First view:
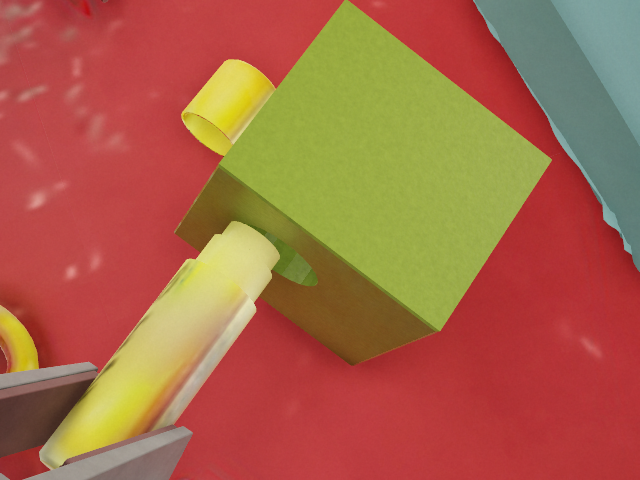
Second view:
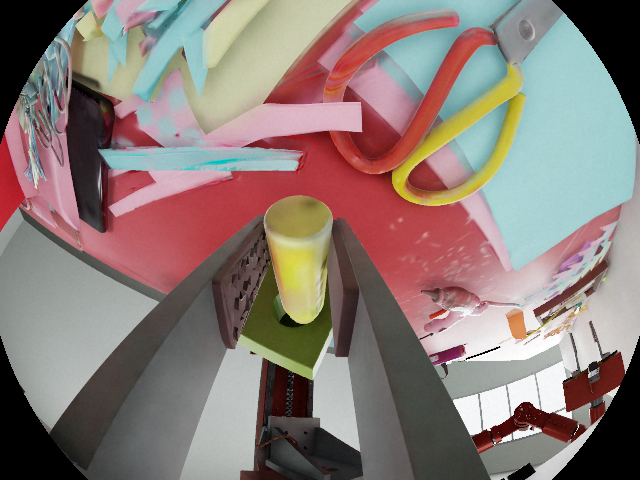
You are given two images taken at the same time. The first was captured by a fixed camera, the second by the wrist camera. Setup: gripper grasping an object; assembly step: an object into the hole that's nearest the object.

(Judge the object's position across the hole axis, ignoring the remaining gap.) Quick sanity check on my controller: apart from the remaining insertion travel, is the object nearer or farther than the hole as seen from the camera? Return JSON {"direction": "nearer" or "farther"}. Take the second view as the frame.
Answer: {"direction": "nearer"}
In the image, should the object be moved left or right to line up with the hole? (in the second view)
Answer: Left
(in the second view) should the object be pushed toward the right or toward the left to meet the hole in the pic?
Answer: toward the left
